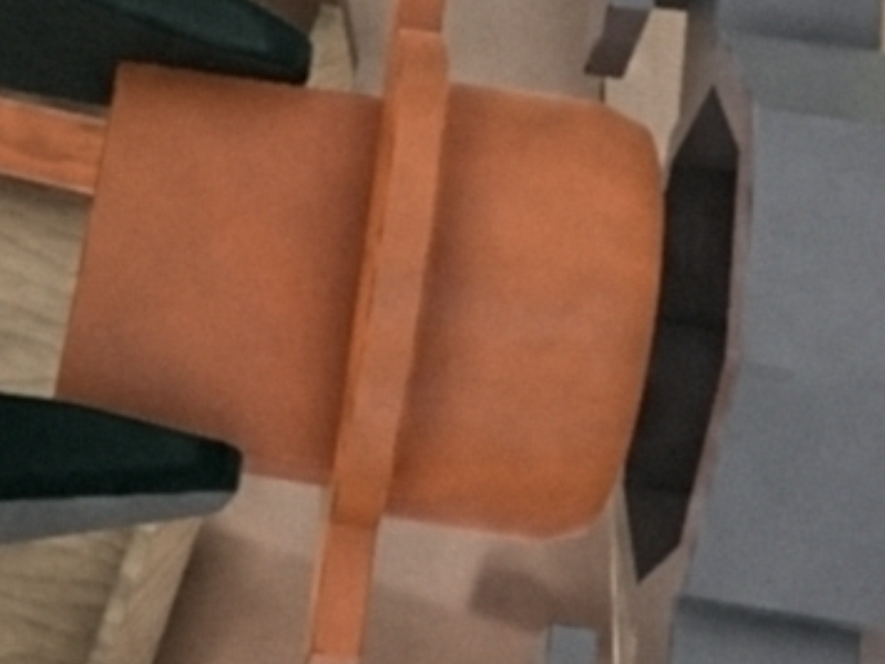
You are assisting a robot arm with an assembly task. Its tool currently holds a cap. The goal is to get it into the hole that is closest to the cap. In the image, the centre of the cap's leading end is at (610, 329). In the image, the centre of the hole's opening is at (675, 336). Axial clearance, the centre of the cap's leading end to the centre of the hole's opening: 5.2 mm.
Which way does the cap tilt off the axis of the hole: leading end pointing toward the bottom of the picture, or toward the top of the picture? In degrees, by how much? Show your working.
Leading end at (610, 329)
30 mm back along its center line: (266, 275)
If it were straight, that would be at (266, 278)
The difference has a component of 3.2 px toward the top of the picture
At about 11.32 px/mm, that's 3.2 / 11.32 = 0.3 mm
Its rear end leans asin(0.3 / 30) = 1° that way, so its leading end points toward the bottom of the picture
So: down, 1°
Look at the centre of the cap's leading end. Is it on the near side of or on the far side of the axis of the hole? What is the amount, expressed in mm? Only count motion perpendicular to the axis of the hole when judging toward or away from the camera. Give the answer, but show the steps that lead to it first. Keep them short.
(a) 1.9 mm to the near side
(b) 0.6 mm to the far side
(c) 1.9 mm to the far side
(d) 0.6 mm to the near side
Leading end at (610, 329), hole at (675, 336)
Gap along the axis ≈ 5.2 mm
Pushed straight in, it lands at (670, 338)
Its miss has a component of 4.1 px to the far side
Scale that way ≈ 2.12 px/mm
Offset = 4.1 / 2.12 = 1.9 mm
So: c
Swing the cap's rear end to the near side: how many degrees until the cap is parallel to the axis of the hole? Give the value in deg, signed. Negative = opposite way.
-2
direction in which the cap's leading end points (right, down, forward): [0.98, 0.15, -0.09]
